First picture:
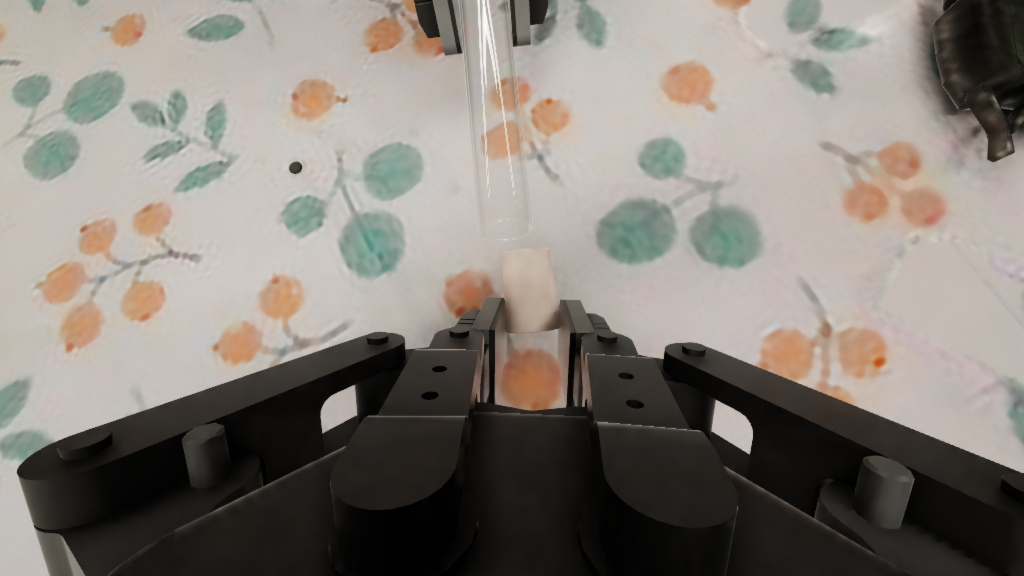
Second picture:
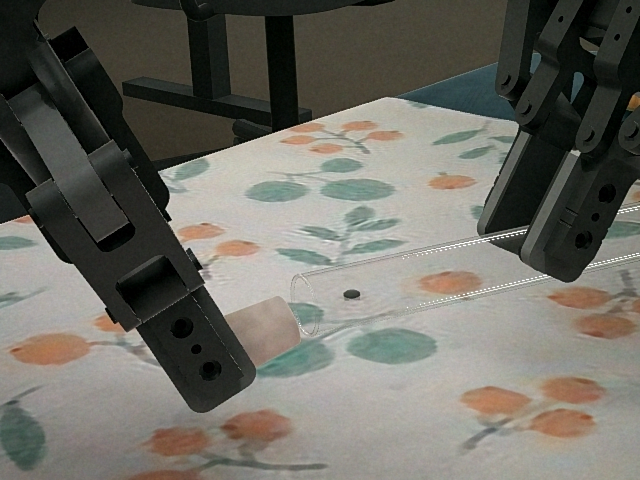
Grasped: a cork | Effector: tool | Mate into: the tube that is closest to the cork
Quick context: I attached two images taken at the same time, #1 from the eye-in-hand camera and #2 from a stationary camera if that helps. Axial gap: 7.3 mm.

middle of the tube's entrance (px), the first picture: (505, 231)
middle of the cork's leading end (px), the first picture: (525, 250)
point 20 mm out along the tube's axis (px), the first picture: (510, 288)
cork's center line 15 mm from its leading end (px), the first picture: (530, 294)
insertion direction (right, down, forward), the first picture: [-0.09, -0.97, 0.22]
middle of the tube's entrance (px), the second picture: (302, 305)
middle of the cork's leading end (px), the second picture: (289, 319)
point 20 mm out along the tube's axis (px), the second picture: (241, 319)
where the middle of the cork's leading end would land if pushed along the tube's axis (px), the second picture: (311, 314)
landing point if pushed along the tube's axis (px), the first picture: (523, 230)
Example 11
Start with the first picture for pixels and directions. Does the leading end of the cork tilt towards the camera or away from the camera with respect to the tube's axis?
towards
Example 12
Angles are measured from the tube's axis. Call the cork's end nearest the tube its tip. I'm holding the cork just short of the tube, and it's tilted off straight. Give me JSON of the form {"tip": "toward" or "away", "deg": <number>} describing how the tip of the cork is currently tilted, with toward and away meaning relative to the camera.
{"tip": "toward", "deg": 13.3}
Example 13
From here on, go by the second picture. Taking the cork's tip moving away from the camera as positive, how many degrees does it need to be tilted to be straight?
6.0°
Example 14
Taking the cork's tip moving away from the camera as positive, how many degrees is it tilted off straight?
-6.0°
